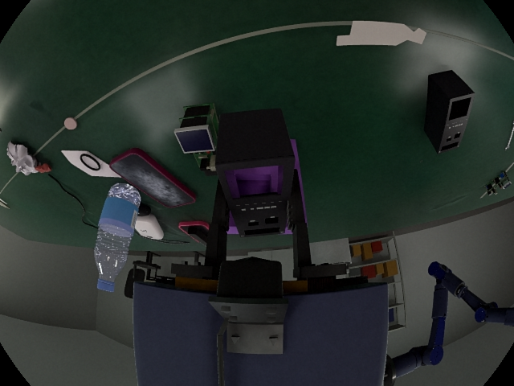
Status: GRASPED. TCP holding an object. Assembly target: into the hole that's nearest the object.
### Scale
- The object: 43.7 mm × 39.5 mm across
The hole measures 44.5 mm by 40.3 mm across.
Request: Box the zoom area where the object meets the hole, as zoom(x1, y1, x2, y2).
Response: zoom(140, 120, 370, 350)
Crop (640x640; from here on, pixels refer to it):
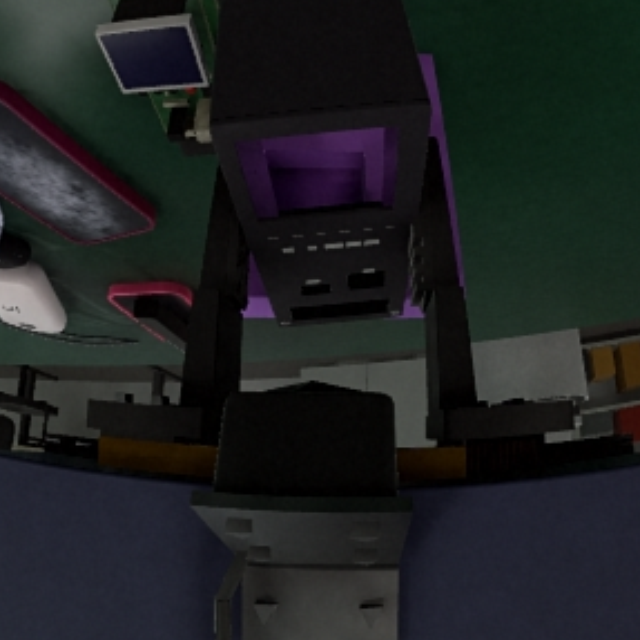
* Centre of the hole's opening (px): (311, 201)
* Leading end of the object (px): (335, 262)
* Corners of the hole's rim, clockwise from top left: (259, 150), (364, 151), (369, 258), (252, 256)
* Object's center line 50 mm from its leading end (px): (326, 173)
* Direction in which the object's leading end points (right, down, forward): [0.06, 0.55, 0.83]
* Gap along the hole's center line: 5 mm
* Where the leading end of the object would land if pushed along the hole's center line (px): (334, 268)
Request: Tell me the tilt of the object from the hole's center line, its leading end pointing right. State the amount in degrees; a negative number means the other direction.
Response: +6
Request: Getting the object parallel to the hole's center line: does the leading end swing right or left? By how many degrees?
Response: Left, 6°
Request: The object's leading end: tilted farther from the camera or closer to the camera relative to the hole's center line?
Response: Closer
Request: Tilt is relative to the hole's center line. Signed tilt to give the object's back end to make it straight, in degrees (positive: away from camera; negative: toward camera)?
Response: -3°
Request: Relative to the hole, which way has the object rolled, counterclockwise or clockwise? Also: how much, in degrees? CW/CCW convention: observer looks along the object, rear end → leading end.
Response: Counterclockwise, 4°
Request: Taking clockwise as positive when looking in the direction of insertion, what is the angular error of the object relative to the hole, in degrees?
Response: -4°
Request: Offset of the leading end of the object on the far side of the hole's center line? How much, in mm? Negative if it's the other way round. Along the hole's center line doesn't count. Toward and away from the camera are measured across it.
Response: -25
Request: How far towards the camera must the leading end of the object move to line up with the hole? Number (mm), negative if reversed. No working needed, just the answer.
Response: -25
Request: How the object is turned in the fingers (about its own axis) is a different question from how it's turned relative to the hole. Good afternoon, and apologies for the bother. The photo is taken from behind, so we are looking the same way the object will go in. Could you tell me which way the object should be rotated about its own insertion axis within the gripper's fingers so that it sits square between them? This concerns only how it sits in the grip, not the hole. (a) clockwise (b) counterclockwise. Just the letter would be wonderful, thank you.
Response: a
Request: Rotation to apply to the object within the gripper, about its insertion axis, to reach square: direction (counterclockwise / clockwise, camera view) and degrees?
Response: clockwise, 5°
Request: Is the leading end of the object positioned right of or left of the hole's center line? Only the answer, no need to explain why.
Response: Right
